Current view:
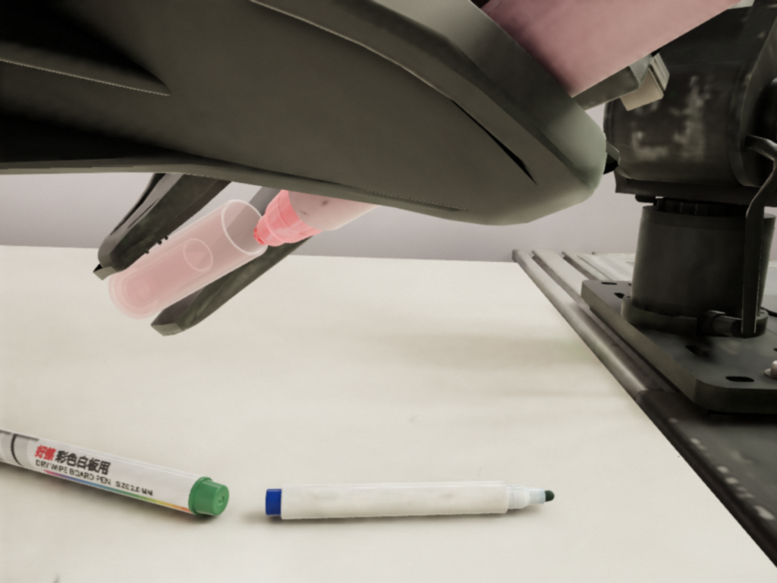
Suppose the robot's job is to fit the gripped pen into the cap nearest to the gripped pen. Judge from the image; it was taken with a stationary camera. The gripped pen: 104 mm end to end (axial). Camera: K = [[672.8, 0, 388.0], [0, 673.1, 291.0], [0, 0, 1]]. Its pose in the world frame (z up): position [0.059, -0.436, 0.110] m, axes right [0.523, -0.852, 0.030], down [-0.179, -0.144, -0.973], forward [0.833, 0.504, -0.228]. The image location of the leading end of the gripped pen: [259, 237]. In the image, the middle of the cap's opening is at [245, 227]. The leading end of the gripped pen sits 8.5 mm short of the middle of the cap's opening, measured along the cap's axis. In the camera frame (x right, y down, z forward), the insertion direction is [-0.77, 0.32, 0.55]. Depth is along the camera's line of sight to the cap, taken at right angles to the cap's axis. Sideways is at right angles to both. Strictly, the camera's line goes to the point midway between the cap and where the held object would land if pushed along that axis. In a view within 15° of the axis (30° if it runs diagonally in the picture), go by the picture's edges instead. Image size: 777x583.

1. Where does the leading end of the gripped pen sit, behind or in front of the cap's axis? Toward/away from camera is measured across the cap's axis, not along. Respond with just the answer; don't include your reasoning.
in front
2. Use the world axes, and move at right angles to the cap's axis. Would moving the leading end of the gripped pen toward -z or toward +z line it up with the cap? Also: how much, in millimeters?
+z, 4.2 mm
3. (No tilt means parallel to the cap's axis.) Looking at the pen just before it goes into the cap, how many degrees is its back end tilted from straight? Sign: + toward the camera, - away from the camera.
+23°
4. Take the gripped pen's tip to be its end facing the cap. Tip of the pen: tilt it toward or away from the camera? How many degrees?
Toward, 23°
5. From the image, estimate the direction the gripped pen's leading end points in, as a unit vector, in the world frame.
[0.39, 0.83, -0.39]
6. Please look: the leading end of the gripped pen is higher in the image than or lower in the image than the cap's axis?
lower
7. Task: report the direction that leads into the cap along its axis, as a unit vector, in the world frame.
[0.00, 0.89, -0.46]
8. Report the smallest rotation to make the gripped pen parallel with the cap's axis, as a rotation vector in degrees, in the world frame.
[-3, 11, 20]
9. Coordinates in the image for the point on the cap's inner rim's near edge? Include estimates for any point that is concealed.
[229, 236]
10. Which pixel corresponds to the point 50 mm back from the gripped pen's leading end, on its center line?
[401, 137]
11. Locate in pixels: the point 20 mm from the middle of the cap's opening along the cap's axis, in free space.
[315, 187]
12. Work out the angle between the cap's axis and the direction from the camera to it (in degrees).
48°
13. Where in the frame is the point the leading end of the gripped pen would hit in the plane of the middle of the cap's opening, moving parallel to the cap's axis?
[230, 253]
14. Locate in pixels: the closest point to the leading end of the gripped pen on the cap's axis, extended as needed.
[274, 211]
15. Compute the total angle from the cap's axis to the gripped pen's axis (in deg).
23°
